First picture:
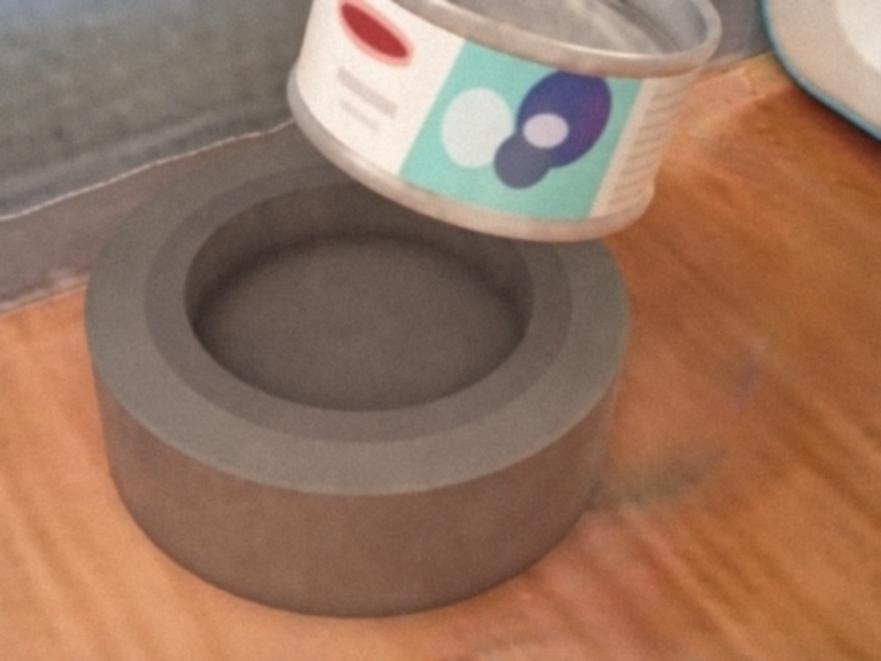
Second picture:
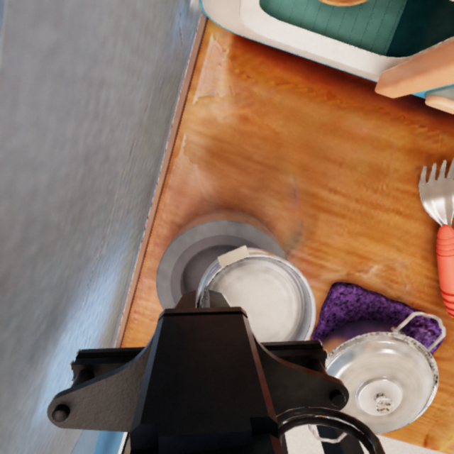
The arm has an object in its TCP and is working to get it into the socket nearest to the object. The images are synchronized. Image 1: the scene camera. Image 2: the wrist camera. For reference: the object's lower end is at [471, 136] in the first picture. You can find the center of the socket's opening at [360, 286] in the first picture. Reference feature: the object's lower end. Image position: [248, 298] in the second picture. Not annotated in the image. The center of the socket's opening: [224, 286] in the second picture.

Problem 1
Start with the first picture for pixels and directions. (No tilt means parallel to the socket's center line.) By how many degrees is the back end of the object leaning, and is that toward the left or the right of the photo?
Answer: 13.2°, toward the right.
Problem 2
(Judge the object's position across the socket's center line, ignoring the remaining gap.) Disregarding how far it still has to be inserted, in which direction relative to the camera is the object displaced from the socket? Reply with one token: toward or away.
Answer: toward
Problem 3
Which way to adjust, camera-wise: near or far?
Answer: Far.
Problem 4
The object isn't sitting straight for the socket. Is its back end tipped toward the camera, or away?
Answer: Away
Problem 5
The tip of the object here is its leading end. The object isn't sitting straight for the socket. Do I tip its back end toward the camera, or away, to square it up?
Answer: Toward
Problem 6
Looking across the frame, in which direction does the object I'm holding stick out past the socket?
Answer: To the right.
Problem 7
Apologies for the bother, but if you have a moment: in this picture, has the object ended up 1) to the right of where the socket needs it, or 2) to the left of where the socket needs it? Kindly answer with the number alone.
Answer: 1
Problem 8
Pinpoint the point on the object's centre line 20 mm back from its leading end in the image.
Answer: [506, 32]
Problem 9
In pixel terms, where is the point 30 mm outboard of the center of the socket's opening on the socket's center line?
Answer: [362, 159]
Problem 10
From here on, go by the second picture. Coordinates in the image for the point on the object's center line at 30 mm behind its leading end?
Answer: [256, 312]
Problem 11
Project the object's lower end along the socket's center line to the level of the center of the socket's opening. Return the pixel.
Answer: [245, 274]
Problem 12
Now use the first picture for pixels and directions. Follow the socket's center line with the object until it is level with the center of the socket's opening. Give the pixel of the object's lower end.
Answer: [458, 298]
